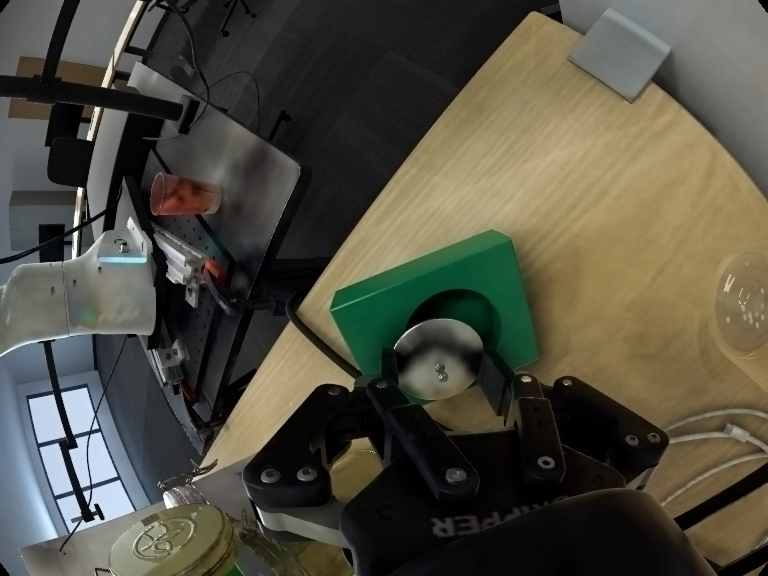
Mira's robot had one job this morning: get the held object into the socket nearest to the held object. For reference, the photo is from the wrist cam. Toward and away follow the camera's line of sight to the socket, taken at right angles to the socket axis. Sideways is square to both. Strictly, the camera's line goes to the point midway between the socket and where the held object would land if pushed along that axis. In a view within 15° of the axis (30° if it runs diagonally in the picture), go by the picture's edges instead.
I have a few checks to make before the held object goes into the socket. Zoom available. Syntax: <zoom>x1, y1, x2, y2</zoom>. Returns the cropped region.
<zoom>300, 170, 550, 420</zoom>
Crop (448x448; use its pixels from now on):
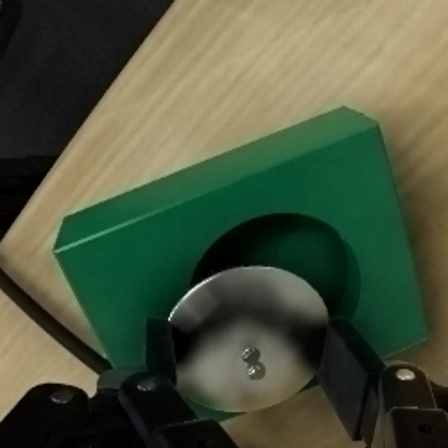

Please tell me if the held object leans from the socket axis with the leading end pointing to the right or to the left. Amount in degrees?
1° right

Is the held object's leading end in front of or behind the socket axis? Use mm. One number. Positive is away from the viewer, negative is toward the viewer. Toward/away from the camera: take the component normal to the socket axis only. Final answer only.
+6.0
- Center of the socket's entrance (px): (276, 298)
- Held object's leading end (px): (243, 331)
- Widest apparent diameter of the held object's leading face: 150 px
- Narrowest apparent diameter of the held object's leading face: 126 px
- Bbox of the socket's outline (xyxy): [187, 213, 360, 372]
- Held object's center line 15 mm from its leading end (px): (252, 357)
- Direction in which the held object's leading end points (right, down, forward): [-0.02, -0.32, 0.95]
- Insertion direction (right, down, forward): [-0.03, -0.32, 0.95]
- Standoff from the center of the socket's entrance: 0.7 mm
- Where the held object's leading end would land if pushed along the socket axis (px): (243, 330)
